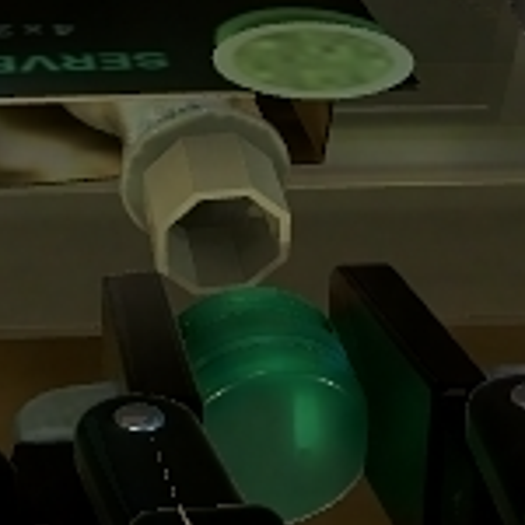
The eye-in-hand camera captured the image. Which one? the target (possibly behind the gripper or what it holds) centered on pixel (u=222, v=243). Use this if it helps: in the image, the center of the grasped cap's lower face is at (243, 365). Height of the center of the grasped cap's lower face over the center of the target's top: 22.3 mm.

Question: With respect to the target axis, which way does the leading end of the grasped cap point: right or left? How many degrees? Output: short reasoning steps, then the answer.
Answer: Leading end at (243, 365)
10 mm back along its center line: (259, 415)
If it were straight, that would be at (258, 423)
The difference has a component of 2.4 px right
At about 8.19 px/mm, that's 2.4 / 8.19 = 0.3 mm
Its back end leans asin(0.3 / 10) = 2° that way, so its leading end points left
Final answer: 2° left

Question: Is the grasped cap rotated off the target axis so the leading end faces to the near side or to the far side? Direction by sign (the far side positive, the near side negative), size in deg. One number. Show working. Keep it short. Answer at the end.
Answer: If it were straight, the grasped cap would be seen about 46° from end-on
It's seen about 39° from end-on
Its back end leans 46 - 39 = 7° to the near side, so its leading end points to the far side
Final answer: 7

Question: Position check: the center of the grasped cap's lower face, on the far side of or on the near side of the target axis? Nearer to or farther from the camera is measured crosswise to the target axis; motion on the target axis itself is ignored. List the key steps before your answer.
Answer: Leading end at (243, 365), target at (222, 243)
Gap along the axis ≈ 22.3 mm
Pushed straight on, it lands at (213, 256)
Its miss has a component of 9.8 px to the far side
Scale that way ≈ 5.33 px/mm
Offset = 9.8 / 5.33 = 1.8 mm
Final answer: Far side
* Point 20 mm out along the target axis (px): (249, 340)
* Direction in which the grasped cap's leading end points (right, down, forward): [-0.05, -0.47, 0.88]
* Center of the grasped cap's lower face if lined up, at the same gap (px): (253, 352)
